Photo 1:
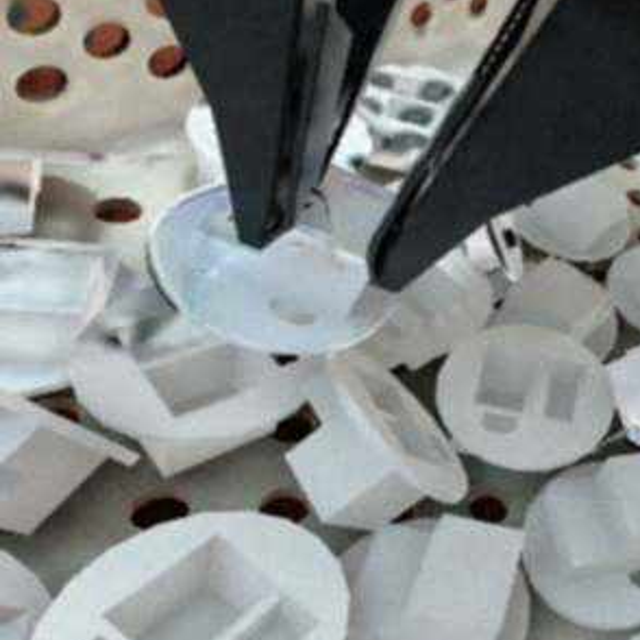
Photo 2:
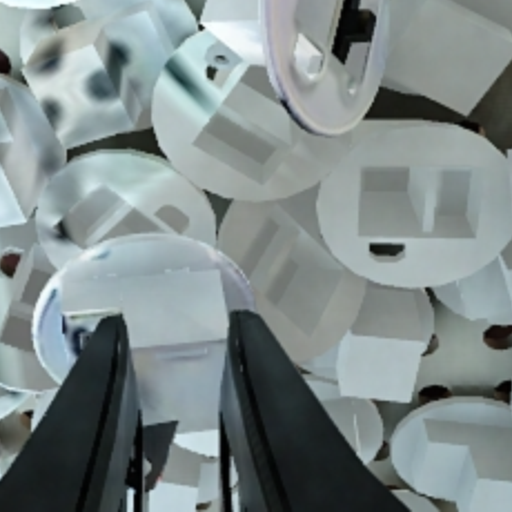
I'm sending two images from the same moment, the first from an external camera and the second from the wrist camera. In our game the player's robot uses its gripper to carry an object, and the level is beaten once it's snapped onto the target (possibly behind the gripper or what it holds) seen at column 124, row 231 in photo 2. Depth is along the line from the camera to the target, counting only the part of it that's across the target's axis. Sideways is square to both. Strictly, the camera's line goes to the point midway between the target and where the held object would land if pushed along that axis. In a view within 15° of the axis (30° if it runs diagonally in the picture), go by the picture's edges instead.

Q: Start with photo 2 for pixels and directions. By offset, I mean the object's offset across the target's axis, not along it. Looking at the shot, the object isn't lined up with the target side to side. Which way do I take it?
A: Left
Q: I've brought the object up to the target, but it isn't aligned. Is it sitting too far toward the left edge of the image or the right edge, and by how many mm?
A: The right edge, 6.8 mm
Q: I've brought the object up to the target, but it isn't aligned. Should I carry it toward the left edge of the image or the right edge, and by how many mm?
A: The left edge, 6.8 mm
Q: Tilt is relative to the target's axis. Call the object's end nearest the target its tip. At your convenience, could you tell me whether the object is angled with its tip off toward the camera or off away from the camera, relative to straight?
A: Away
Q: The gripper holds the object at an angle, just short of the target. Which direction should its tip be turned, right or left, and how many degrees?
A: Right, 11 degrees
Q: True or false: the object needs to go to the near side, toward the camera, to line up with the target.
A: False
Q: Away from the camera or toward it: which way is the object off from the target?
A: toward
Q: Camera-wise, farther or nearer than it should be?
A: Nearer
